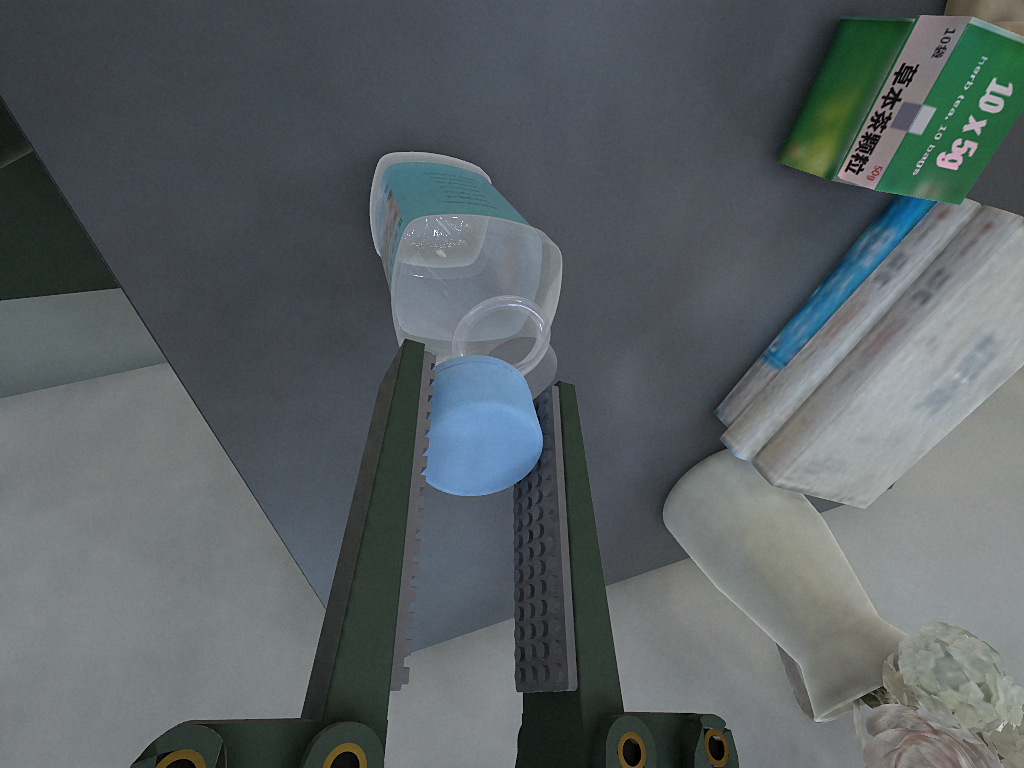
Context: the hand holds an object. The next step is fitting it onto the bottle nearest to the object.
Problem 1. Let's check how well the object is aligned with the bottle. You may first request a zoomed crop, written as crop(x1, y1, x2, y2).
crop(220, 150, 660, 590)
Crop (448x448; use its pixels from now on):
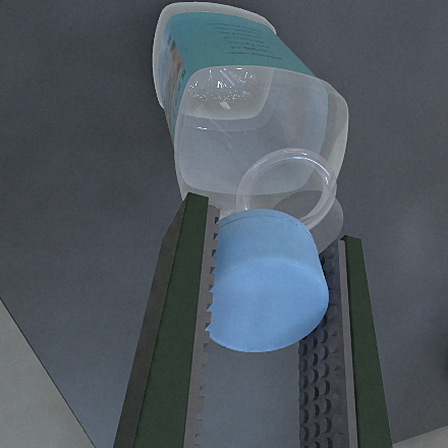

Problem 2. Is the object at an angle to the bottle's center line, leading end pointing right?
yes

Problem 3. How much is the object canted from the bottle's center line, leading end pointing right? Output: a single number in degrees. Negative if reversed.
7.2

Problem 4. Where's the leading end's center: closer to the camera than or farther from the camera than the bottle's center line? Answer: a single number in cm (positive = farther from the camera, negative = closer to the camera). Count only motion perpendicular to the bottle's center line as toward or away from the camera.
-1.10

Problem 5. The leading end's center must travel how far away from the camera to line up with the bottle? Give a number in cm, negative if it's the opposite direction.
1.10
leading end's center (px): x=255, y=258
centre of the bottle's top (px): x=287, y=196
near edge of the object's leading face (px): x=231, y=212
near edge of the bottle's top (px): x=269, y=154
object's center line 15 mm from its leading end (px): x=262, y=299
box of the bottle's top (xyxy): [236, 150, 337, 239]
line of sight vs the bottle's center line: 35.7°
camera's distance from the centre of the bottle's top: 16.8 cm
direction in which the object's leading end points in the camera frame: [-0.17, -0.61, 0.77]
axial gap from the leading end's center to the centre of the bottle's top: 3.37 cm
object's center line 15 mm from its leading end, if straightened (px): x=270, y=296
